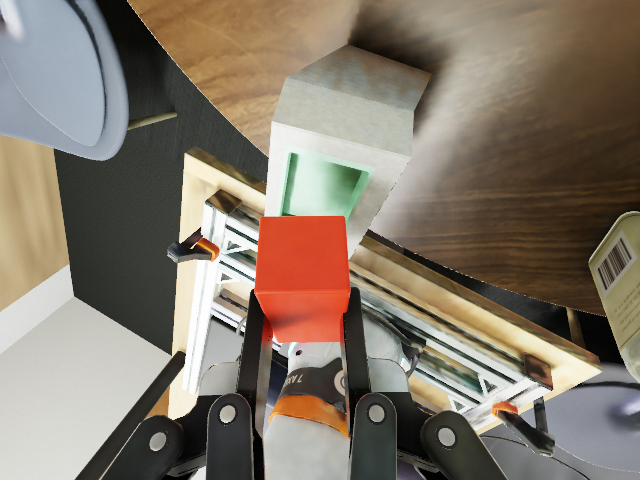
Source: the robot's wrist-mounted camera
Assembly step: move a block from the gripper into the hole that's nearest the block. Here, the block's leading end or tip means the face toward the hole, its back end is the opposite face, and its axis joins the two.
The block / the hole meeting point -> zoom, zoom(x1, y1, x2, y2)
zoom(210, 80, 460, 330)
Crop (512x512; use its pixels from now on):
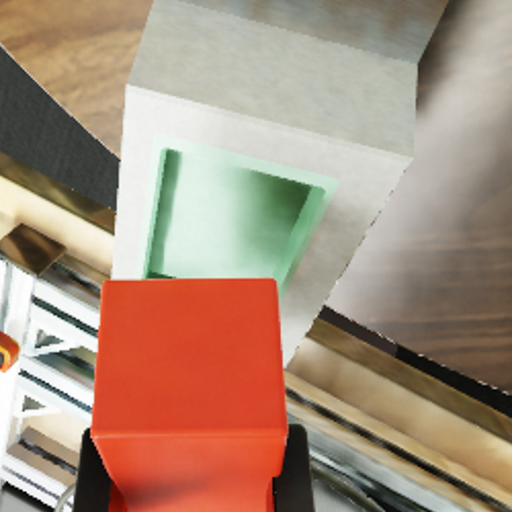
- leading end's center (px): [197, 359]
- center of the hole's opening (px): [216, 259]
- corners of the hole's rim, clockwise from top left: [161, 146], [327, 188], [255, 338], [136, 310]
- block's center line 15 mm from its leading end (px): [196, 428]
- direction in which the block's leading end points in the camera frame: [-0.01, -0.86, 0.51]
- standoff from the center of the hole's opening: 24.8 mm
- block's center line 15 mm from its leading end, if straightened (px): [183, 428]
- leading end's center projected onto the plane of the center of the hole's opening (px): [217, 259]
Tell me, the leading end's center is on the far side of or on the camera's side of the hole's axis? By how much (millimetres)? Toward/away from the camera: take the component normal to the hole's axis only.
0.1 mm to the camera's side
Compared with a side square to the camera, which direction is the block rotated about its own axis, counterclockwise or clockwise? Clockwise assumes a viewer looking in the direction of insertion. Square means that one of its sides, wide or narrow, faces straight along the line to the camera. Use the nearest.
counterclockwise
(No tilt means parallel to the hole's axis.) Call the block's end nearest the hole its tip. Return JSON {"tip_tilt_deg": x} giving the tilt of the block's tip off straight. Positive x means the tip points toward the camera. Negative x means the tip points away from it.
{"tip_tilt_deg": -2}
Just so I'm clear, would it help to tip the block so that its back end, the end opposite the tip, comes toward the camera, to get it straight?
No
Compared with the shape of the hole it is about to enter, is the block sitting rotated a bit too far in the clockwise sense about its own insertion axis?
No
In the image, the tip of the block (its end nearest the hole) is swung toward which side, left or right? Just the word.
left
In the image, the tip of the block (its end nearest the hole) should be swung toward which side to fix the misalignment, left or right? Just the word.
right
